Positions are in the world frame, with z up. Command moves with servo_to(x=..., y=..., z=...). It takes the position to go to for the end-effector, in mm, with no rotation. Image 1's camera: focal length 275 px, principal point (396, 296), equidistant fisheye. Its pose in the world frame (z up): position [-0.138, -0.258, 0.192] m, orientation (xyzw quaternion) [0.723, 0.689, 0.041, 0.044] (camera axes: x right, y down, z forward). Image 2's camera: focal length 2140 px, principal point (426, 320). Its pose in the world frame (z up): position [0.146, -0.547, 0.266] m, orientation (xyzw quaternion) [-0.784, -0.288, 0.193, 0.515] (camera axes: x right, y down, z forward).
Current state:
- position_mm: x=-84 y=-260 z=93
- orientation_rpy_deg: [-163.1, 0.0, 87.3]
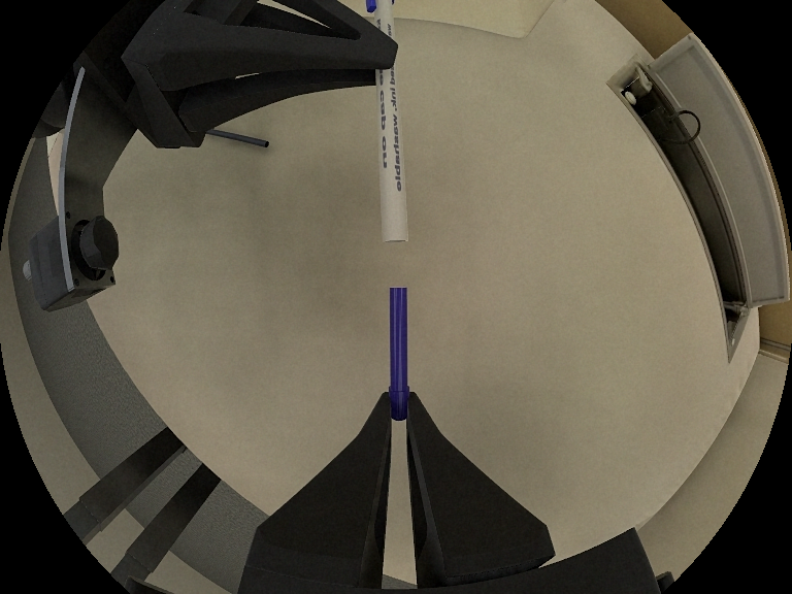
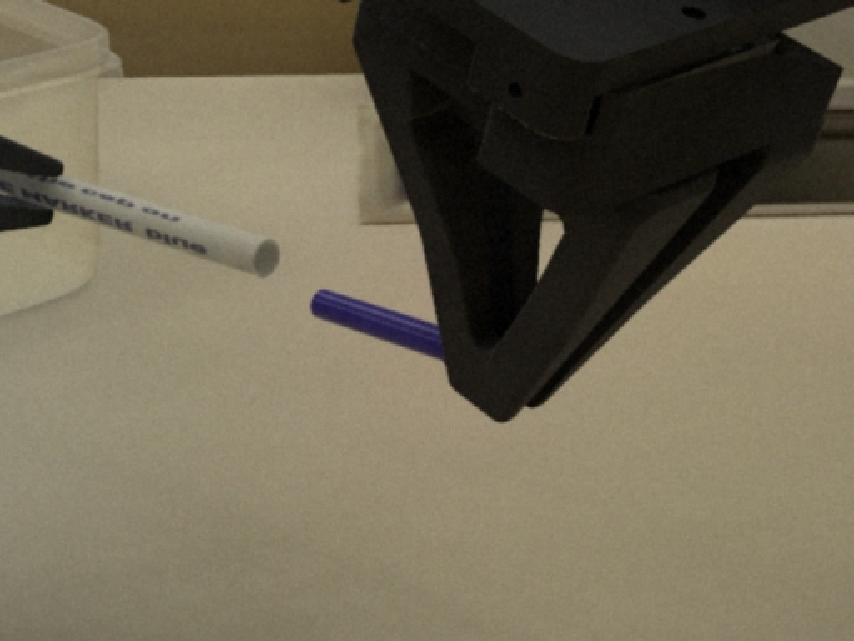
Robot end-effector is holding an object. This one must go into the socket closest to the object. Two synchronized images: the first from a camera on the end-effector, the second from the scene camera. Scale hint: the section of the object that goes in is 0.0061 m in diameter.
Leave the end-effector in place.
servo_to(x=-84, y=-260, z=93)
